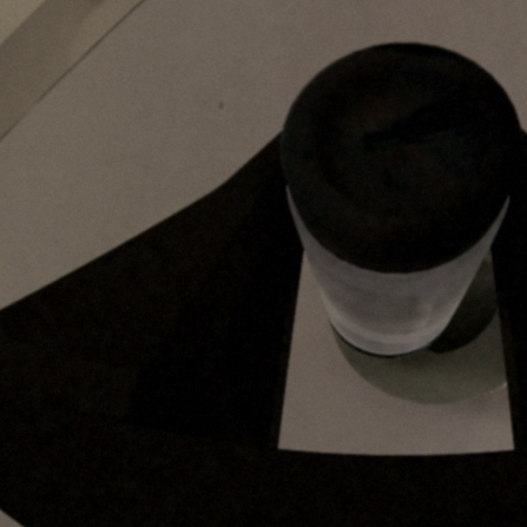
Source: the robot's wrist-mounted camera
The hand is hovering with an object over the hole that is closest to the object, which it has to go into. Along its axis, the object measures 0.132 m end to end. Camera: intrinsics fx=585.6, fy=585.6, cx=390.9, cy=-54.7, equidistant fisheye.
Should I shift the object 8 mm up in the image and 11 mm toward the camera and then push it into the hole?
Not yet. Tilt the object's rear end 10° down in the image and 12° away from the camera, pivoting on its leading end. Then make that move, and slide it straight in.

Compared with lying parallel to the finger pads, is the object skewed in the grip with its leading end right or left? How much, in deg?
right, 1°

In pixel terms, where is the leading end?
(390,299)

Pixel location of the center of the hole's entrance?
(435,294)

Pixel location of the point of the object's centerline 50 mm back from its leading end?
(384,267)

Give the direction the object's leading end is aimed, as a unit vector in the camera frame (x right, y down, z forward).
[0.02, 0.71, 0.71]

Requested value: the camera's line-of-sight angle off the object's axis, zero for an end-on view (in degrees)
10°

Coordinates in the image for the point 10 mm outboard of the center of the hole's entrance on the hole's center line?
(429,291)

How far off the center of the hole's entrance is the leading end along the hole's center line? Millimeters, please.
Can't tell exactly from nearly end-on: probably 3 to 26 mm. A side view would settle it.

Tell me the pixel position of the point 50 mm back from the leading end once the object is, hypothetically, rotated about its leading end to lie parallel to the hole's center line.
(335,277)

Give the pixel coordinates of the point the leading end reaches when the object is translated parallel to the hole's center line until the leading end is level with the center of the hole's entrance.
(399,303)
